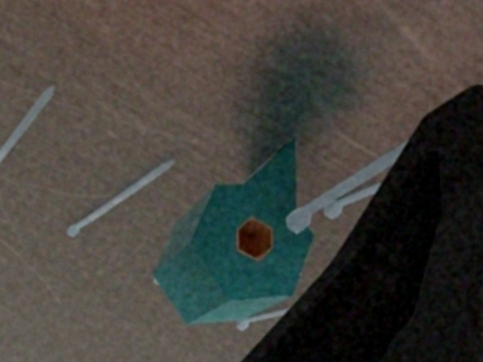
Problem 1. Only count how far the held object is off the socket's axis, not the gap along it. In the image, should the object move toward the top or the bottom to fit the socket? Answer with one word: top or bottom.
top

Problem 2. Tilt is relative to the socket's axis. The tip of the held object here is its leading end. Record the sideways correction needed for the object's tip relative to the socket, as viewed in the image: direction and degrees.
Right, 13°

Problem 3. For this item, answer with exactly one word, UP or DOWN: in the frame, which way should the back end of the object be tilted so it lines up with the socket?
DOWN

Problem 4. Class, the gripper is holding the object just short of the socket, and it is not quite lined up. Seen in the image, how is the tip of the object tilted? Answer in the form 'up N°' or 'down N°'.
down 8°

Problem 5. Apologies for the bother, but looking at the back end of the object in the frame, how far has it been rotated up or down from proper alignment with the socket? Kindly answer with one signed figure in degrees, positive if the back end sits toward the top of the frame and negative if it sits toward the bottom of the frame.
+8°
